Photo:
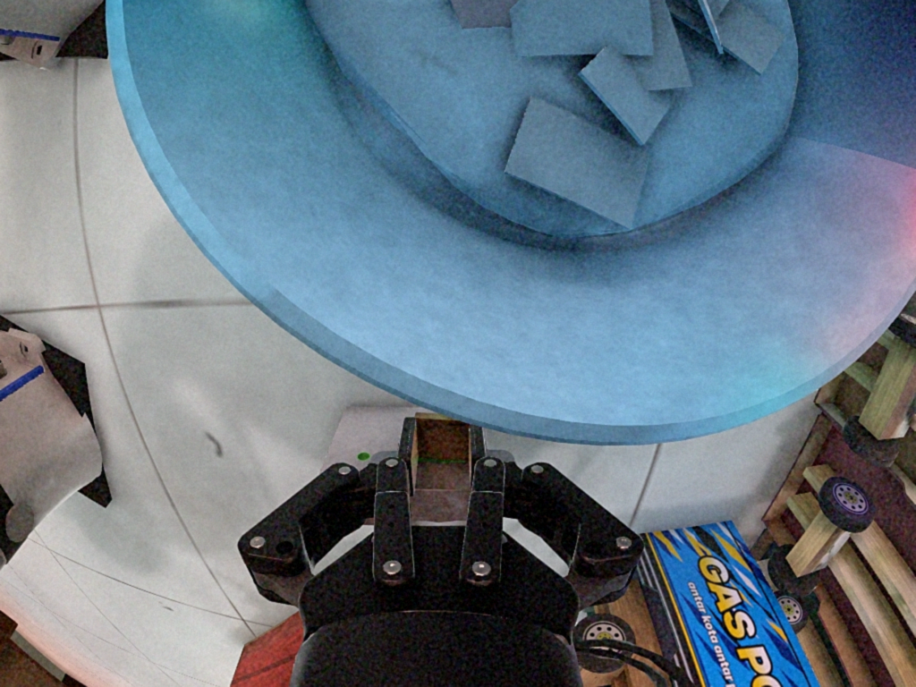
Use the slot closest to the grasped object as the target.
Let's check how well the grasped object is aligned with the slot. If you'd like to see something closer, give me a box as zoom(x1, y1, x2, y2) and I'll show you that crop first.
zoom(390, 380, 510, 500)
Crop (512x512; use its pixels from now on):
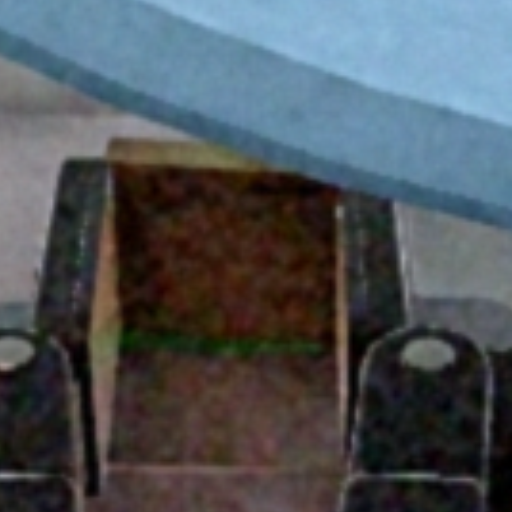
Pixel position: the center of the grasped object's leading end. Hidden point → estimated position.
(230, 326)
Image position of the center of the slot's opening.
(233, 332)
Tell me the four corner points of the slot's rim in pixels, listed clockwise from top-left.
(116, 315), (352, 315), (354, 349), (112, 348)
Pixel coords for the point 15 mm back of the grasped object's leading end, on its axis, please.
(228, 222)
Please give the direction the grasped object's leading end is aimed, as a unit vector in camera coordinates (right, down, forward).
[0.00, 0.93, 0.36]
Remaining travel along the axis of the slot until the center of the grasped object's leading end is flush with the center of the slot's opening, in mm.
1.1 mm
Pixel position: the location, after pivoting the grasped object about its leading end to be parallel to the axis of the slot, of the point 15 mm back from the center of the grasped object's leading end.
(227, 226)
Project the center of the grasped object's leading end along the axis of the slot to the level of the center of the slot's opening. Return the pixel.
(230, 332)
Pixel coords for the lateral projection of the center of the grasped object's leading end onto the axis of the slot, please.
(233, 326)
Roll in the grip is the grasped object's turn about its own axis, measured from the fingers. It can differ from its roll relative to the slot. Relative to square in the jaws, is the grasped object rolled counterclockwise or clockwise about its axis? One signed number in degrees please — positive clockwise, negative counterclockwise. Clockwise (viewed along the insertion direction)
7
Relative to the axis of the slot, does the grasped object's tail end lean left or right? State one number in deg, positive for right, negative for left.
1
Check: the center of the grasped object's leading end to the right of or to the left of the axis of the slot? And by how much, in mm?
0.4 mm left
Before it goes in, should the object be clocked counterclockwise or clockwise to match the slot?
counterclockwise
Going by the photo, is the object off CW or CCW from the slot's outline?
It's off 6° CW.
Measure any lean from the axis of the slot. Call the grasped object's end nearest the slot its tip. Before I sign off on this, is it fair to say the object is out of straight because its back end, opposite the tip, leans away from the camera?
Yes
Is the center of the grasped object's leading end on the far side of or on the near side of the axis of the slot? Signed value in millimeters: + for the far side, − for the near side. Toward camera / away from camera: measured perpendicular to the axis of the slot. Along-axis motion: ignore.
0.0
